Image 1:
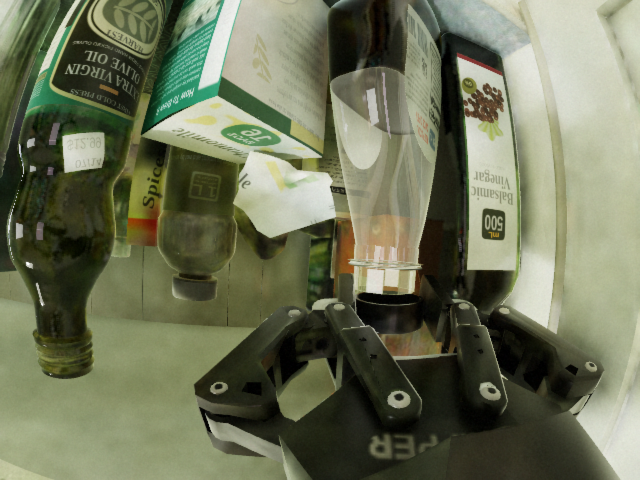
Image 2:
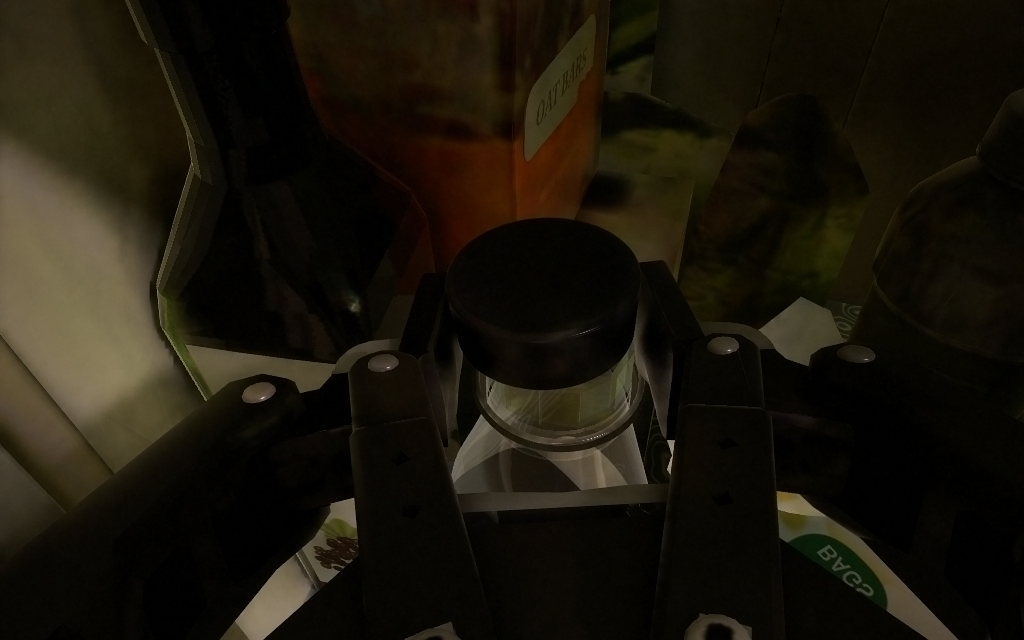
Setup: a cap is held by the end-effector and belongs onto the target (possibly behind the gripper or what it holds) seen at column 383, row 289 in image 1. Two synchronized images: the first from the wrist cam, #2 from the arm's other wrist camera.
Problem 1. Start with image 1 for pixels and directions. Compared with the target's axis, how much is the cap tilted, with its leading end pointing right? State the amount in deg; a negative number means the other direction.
-3
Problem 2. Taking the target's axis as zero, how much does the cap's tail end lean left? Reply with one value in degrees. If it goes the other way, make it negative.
-3
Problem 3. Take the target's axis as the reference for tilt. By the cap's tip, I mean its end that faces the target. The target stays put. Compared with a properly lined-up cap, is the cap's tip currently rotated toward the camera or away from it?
The tip is rotated 3° toward the camera.
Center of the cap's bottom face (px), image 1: (388, 296)
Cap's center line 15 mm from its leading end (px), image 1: (387, 322)
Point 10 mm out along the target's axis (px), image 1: (381, 307)
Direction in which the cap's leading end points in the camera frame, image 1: [0.01, -1.00, -0.03]
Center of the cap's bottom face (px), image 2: (545, 325)
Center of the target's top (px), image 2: (560, 334)
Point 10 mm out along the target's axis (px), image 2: (561, 301)
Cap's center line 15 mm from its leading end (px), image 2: (541, 271)
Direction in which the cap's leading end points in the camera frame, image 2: [0.09, 0.74, 0.67]
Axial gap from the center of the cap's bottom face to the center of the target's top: 3.5 mm
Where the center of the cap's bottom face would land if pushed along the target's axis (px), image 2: (545, 336)
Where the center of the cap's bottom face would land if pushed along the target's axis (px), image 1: (389, 290)
